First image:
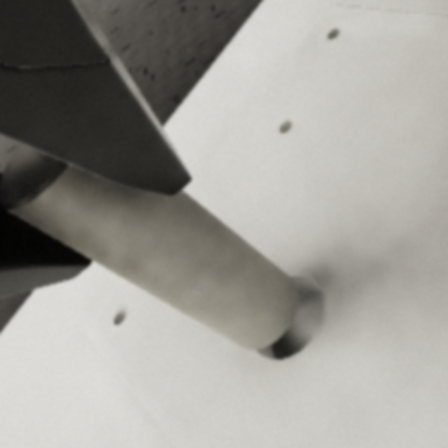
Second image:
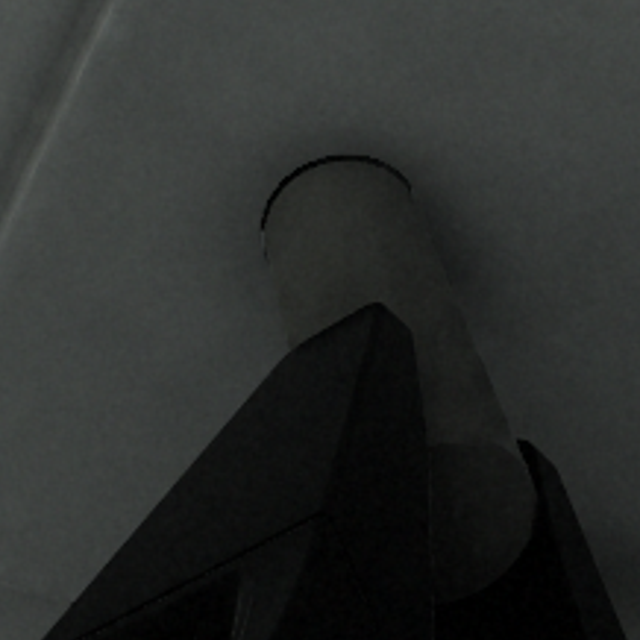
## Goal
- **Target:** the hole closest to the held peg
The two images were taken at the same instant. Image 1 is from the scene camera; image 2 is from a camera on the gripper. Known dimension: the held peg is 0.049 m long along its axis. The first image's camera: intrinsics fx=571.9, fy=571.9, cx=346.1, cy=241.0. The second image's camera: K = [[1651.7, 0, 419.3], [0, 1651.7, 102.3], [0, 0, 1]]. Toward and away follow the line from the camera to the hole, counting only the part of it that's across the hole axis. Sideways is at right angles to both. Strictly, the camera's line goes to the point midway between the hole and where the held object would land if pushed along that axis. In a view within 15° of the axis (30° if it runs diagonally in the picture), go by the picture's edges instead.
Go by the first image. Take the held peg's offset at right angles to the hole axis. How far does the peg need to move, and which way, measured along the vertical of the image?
1 mm toward the top
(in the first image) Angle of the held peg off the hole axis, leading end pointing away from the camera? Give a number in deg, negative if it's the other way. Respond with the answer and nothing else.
-0.5
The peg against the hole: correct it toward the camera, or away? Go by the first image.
toward the camera
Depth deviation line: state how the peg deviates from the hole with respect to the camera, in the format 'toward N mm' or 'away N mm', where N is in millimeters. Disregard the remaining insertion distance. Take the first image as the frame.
away 2 mm
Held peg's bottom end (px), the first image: (265, 310)
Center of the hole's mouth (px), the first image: (286, 315)
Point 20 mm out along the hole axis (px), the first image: (218, 270)
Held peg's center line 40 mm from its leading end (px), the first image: (96, 194)
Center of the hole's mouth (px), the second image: (342, 229)
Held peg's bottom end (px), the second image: (341, 229)
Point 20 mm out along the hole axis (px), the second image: (369, 327)
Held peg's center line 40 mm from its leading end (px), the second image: (414, 455)
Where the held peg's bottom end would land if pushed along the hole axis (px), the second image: (336, 211)
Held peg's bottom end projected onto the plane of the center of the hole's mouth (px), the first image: (277, 318)
